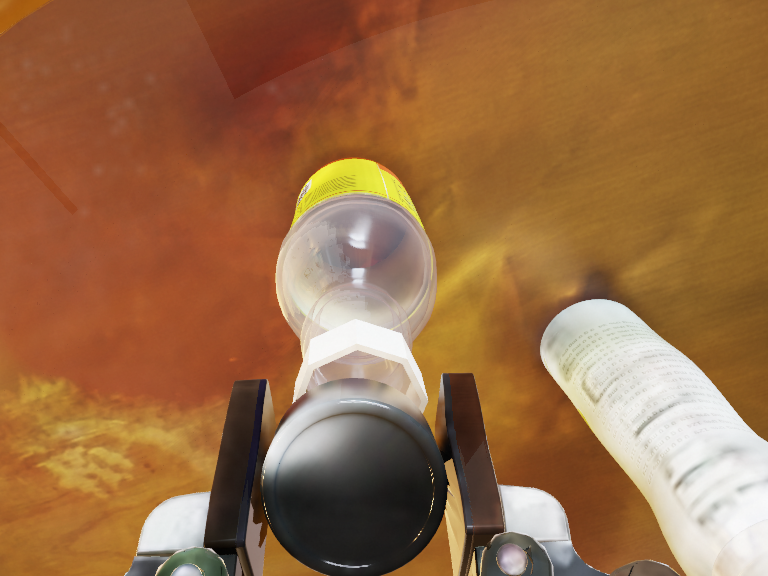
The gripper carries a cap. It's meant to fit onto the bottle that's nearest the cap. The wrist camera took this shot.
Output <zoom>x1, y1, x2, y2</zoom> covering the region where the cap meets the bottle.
<zoom>240, 266, 550, 576</zoom>
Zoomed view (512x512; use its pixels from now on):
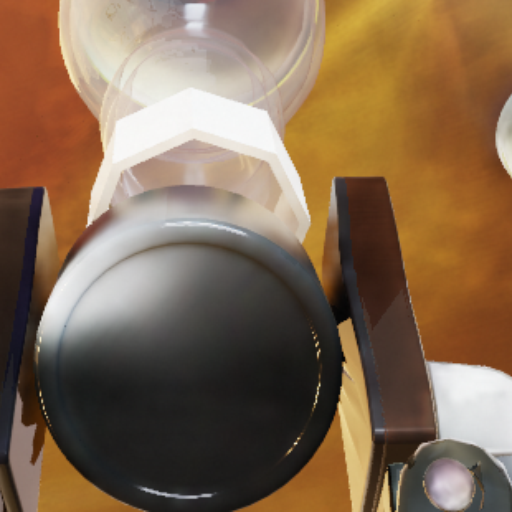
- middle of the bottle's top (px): x=197, y=230
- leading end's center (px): x=188, y=315
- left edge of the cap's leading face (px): x=50, y=322
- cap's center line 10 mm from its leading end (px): x=188, y=346
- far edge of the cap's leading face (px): x=192, y=445
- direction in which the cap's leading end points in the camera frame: [-0.06, -0.11, 0.99]
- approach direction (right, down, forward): [-0.06, -0.34, 0.94]
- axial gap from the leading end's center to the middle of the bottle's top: 7.6 mm
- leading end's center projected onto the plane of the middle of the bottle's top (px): x=187, y=282
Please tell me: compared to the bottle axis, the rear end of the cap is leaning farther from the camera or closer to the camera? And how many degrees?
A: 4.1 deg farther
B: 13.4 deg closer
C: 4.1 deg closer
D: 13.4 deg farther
B
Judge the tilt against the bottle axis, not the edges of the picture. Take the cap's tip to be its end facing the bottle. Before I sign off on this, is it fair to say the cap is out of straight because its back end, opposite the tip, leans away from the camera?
No
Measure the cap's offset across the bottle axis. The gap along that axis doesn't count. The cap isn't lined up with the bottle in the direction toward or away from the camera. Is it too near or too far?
Too far
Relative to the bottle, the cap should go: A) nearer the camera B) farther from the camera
A
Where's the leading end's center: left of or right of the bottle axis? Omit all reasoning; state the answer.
left
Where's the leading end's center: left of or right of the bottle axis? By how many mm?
1.7 mm left
